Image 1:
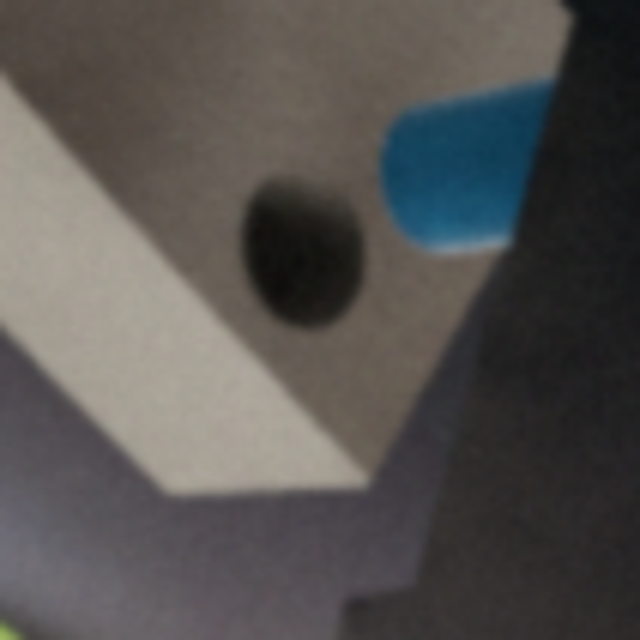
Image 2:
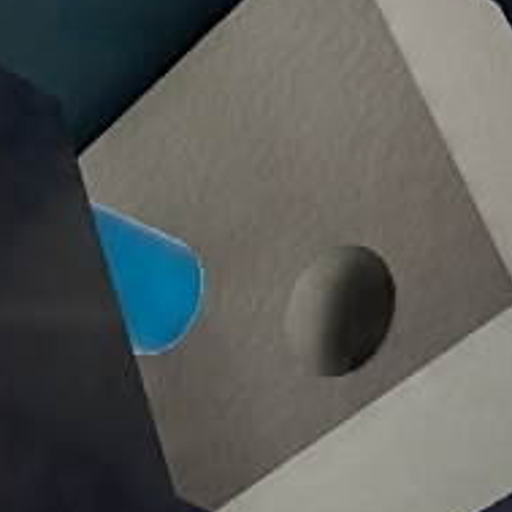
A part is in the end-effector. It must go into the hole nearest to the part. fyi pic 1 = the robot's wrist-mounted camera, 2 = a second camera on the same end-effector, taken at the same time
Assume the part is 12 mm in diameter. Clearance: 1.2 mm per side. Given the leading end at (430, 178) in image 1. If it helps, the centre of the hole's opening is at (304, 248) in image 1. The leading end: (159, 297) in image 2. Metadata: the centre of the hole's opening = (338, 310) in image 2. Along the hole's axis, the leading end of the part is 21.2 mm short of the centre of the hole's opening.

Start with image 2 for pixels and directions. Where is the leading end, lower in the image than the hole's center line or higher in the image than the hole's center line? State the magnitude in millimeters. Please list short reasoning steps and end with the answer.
Leading end at (159, 297), hole at (338, 310)
Gap along the axis ≈ 21.2 mm
Pushed straight in, it lands at (303, 349)
Its miss has a component of 48.3 px toward the bottom of the picture
Scale that way ≈ 9.49 px/mm
Offset = 48.3 / 9.49 = 5.1 mm
Answer: lower, 5.1 mm

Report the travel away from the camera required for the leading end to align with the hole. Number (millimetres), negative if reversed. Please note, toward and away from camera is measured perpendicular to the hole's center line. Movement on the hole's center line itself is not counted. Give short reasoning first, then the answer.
Image 2: leading end at (159, 297), hole at (338, 310)
Image 1: leading end at (430, 178), hole at (304, 248)
Let g be the gap along the axis, d the offset away from image 2's camera, and s the offset downward in image 2
s ≈ 5.1 mm
In image 2 it looks 16.4 mm out along the axis: 0.68 g + 0.73 d - 0.02 s = 16.4
In image 1 it looks -3.7 mm across the axis (down is positive): -0.98 d - 0.2 s = -3.7
Solving: g = 21.3 mm, d = 2.7 mm
Answer: -2.7
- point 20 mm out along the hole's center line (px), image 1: (466, 219)
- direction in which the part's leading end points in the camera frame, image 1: [-0.78, 0.14, 0.61]
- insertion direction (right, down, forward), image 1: [-0.76, 0.16, 0.64]
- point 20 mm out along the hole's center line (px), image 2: (203, 259)
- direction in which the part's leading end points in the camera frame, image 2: [0.79, 0.31, 0.53]
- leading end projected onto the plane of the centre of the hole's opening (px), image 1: (259, 214)
